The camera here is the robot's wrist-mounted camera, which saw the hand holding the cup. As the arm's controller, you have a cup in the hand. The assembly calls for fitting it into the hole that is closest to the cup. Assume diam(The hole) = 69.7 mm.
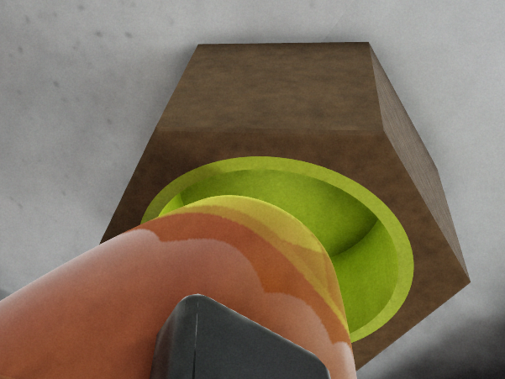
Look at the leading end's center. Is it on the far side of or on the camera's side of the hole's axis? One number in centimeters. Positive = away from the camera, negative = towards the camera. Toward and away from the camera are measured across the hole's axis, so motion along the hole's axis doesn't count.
-0.61
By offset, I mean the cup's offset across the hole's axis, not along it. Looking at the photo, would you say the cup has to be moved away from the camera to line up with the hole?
Yes
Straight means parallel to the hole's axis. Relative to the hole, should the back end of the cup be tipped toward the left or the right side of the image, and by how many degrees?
Toward the right side, 11 degrees
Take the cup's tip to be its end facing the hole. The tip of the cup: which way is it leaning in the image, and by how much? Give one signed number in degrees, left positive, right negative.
-11°
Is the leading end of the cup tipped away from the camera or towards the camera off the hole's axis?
Away
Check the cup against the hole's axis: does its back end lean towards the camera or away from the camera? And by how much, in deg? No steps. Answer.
Towards, 12°
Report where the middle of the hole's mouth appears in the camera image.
(268, 268)
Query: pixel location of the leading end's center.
(243, 279)
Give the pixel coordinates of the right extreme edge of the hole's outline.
(394, 290)
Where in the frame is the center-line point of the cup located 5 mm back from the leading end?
(238, 289)
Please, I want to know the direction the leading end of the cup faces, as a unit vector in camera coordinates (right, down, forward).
[0.36, -0.36, 0.86]
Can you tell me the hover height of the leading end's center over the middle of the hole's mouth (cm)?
1.08 cm
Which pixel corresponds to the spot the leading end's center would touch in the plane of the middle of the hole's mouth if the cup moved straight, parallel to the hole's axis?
(248, 250)
